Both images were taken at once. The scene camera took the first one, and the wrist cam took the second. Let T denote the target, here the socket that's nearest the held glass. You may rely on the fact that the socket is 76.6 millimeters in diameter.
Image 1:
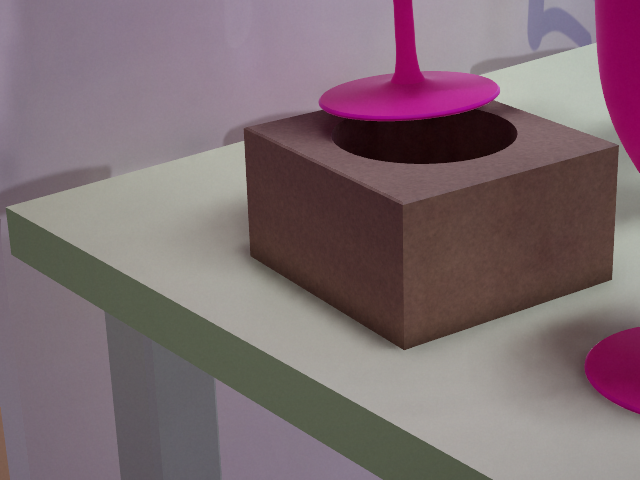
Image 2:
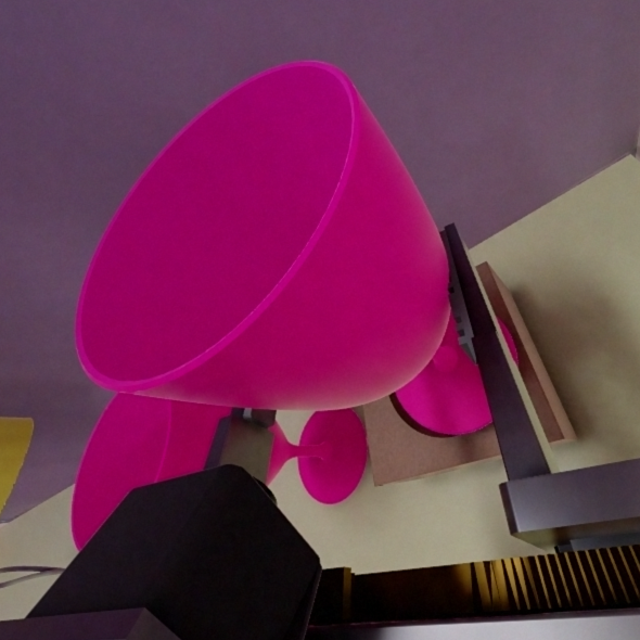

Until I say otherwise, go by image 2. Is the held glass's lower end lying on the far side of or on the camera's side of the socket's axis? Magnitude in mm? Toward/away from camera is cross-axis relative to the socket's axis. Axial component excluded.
Camera's side, 11.1 mm
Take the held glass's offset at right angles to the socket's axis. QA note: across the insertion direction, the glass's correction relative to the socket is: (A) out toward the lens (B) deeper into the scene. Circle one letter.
B
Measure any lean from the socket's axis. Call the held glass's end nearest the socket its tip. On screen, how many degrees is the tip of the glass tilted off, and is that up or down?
3°, down
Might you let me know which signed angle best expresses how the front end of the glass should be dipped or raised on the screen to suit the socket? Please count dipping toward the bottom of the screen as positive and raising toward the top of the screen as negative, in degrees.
-3°
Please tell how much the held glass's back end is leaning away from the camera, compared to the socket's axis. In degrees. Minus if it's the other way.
-3
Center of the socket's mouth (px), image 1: [423, 132]
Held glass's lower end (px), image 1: [409, 97]
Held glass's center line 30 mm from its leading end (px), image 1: [404, 26]
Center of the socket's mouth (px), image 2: [437, 368]
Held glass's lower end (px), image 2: [449, 361]
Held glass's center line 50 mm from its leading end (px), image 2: [415, 339]
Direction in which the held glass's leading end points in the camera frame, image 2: [0.47, 0.45, 0.76]
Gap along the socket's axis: 11.8 mm
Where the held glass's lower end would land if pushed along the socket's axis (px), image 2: [457, 365]
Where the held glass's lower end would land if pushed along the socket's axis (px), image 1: [409, 124]
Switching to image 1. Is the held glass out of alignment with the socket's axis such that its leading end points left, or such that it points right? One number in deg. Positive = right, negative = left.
+3
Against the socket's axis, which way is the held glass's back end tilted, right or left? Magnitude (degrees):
Left, 3°
